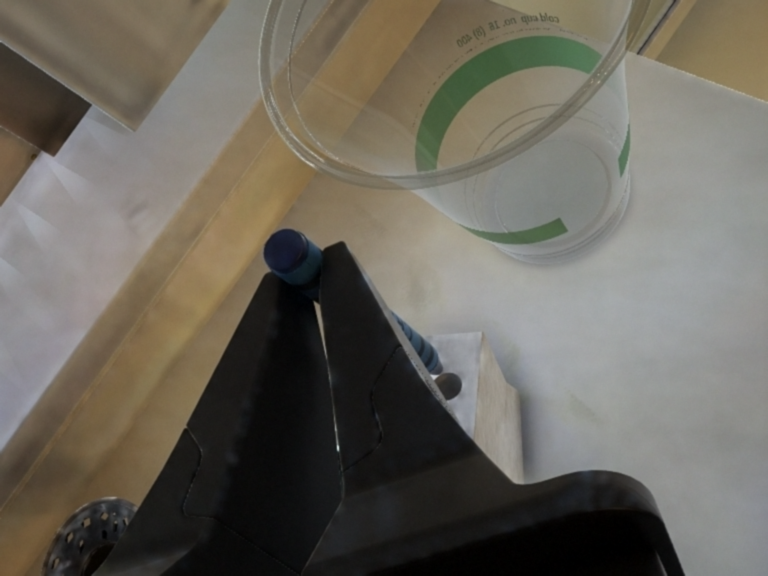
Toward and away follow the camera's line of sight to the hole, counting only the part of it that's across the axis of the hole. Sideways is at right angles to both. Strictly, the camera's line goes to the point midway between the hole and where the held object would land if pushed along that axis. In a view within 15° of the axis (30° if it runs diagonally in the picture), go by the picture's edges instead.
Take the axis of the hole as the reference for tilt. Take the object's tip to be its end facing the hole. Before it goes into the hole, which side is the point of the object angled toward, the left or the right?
It's angled toward the right.
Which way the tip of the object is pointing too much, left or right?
It points too much to the right.
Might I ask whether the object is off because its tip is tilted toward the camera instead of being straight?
No
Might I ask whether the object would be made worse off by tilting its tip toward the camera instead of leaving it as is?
No
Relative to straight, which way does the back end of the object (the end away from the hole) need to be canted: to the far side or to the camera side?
Far side
